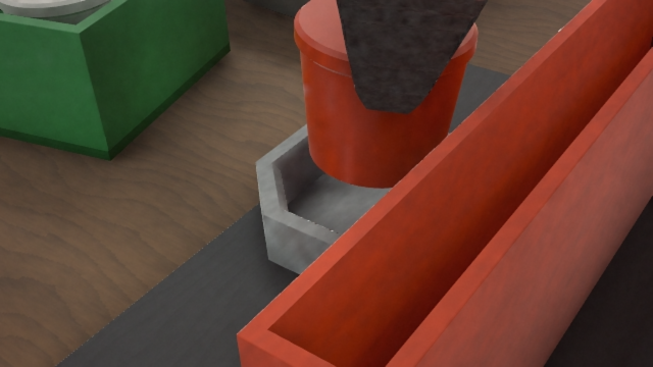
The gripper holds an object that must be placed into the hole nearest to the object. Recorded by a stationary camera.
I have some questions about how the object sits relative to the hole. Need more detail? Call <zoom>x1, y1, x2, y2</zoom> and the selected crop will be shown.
<zoom>180, 10, 510, 340</zoom>
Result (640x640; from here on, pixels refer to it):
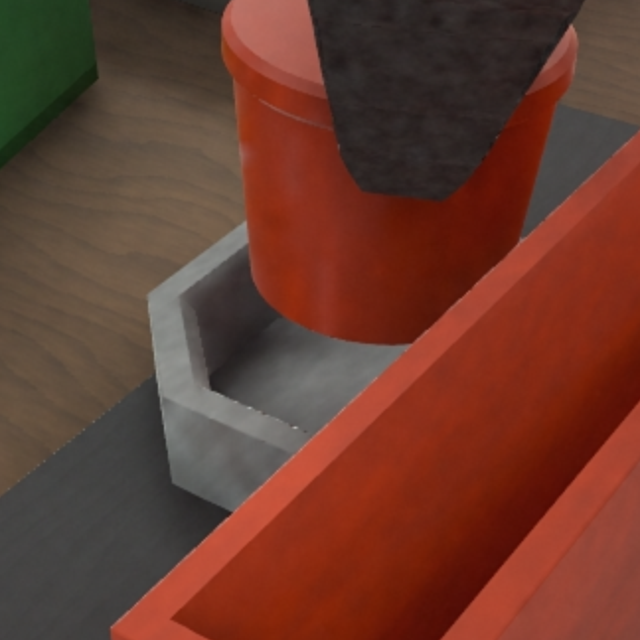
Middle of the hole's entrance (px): [365, 314]
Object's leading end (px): [378, 270]
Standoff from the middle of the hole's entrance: 6.5 mm
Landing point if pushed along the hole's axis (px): [378, 312]
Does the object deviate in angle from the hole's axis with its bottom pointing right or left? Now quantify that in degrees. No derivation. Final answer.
4° left
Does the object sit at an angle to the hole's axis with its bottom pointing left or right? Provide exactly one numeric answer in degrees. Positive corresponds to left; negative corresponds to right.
4
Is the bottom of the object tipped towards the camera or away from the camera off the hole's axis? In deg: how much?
0°
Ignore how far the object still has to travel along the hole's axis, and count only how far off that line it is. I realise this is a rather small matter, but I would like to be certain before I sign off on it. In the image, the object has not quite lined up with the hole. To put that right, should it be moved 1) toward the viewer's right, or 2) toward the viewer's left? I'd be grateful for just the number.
2
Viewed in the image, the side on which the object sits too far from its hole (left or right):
Right
